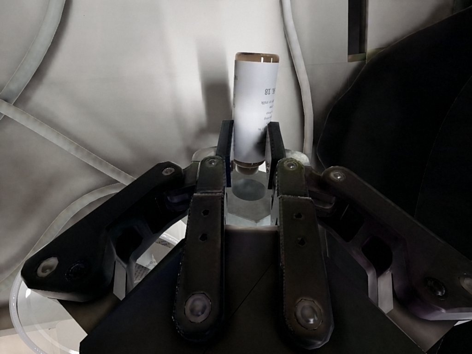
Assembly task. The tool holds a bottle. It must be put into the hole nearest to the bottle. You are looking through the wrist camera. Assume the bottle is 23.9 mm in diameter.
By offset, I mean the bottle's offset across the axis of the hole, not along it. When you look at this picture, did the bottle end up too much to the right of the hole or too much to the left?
left

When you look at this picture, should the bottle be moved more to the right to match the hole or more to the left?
right

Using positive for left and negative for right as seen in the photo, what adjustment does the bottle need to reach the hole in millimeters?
-2.8 mm

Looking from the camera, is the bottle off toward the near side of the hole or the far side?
Far side

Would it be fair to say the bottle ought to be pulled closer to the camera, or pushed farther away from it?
pulled

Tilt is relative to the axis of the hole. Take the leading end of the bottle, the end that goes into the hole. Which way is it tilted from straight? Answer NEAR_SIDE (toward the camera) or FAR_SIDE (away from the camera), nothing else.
NEAR_SIDE

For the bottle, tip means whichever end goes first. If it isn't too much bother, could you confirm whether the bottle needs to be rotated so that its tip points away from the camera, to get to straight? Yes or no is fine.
Yes
